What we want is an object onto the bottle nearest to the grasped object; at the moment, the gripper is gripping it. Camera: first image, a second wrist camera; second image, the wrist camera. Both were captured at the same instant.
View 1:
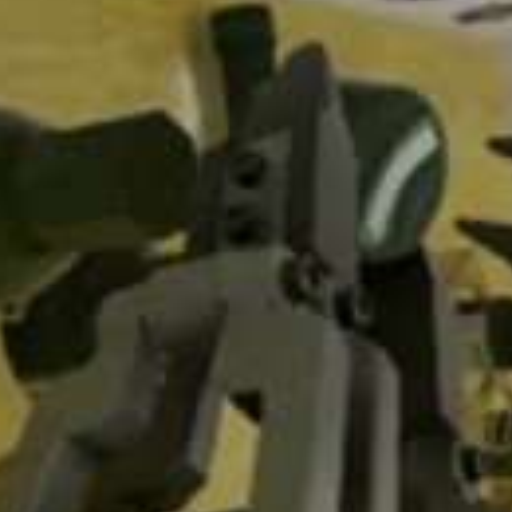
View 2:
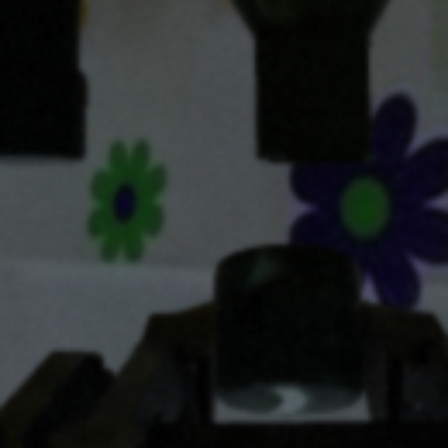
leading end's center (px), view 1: (283, 153)
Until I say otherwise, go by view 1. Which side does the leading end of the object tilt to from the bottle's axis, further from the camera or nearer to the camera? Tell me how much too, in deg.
further, 15°
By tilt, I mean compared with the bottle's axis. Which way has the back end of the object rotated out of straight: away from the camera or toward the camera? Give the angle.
Toward the camera, 15°
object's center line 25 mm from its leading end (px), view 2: (289, 382)
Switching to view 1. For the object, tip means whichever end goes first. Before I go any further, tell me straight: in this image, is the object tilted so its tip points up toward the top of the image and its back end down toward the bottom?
Yes
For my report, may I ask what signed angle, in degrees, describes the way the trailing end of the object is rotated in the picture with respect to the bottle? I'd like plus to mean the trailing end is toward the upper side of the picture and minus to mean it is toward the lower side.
-14°
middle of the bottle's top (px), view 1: (161, 173)
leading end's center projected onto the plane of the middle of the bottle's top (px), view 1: (190, 170)
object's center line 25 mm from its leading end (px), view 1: (384, 172)
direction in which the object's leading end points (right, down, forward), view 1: [-0.75, -0.13, 0.65]
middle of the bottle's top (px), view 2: (315, 159)
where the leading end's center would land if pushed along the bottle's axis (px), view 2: (284, 162)
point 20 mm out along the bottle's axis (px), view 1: (245, 158)
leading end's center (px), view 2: (286, 264)
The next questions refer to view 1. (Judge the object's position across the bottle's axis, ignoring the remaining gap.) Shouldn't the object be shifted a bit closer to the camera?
Yes
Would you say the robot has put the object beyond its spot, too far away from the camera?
Yes
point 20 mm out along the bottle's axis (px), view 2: (318, 253)
